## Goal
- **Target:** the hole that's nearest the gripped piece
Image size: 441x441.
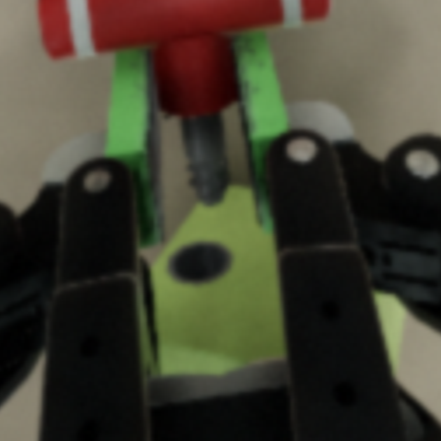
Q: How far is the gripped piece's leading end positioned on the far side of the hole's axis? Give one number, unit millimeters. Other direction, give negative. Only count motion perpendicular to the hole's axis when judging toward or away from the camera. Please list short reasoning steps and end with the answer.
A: Leading end at (212, 200), hole at (199, 261)
Gap along the axis ≈ 21.7 mm
Pushed straight in, it lands at (223, 296)
Its miss has a component of 37.4 px toward the camera
Scale that way ≈ 2.81 px/mm
Offset = 37.4 / 2.81 = 13.3 mm
Answer: -13.3
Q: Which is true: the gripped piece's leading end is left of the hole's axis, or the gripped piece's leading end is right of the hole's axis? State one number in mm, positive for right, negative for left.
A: 4.7
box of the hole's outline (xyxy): [172, 244, 226, 280]
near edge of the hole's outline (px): (201, 280)
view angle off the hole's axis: 58°
